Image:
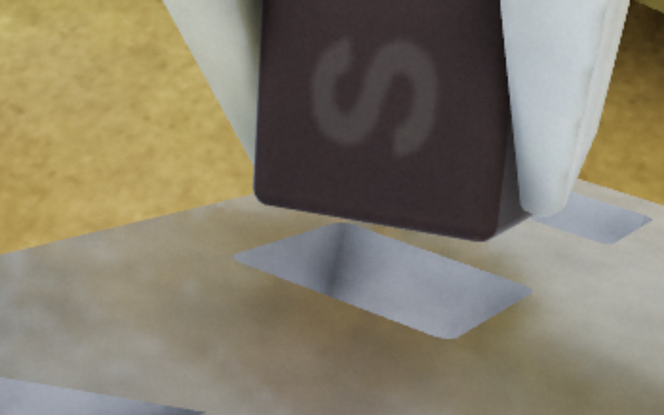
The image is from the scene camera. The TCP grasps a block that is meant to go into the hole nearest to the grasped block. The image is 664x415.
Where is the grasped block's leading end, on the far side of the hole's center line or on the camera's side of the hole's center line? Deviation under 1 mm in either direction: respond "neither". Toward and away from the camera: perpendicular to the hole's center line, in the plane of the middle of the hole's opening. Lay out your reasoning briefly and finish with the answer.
Leading end at [412, 206], hole at [389, 274]
Gap along the axis ≈ 11.4 mm
Pushed straight in, it lands at [393, 287]
Its miss has a component of 12.3 px towards the camera
Scale that way ≈ 2.23 px/mm
Offset = 12.3 / 2.23 = 5.5 mm
Final answer: camera's side

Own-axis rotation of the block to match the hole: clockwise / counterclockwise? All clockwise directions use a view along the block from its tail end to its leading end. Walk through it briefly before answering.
Across its leading end, its midline runs from [304, 188] to [528, 225]
Matched to the hole, that would run from [307, 187] to [526, 226]
So it's rolled about 3° counterclockwise
Final answer: clockwise

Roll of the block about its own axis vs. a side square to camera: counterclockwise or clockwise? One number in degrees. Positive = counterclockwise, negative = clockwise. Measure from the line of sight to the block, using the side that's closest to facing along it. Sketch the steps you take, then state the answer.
Across its leading end, its midline runs from [304, 188] to [528, 225]
Square to the camera, that would run from [292, 195] to [533, 217]
So it's rolled about 21° clockwise
Final answer: -21

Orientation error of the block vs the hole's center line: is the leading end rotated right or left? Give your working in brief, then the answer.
Leading end at [412, 206]
20 mm back along its center line: [427, 47]
If it were straight, that would be at [449, 51]
The difference has a component of 21.7 px left
At about 8.07 px/mm, that's 21.7 / 8.07 = 2.7 mm
Its tail end leans asin(2.7 / 20) = 8° that way, so its leading end points right
Final answer: right

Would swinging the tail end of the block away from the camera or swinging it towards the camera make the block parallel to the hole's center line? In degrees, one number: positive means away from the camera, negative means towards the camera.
-3

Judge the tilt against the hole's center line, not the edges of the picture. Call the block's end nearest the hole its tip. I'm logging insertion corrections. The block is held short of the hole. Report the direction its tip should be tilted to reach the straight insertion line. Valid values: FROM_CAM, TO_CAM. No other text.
FROM_CAM

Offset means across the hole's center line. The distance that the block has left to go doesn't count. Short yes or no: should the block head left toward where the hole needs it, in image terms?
Yes

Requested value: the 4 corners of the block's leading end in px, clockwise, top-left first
[247, 205], [352, 173], [561, 206], [489, 248]

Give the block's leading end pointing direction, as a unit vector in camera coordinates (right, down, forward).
[-0.08, 0.94, 0.33]

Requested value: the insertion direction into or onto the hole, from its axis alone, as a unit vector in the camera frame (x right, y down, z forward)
[-0.21, 0.90, 0.38]

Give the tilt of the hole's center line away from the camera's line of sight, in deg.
73

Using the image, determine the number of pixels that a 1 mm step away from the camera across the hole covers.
2.2

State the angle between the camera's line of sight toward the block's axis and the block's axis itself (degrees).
79
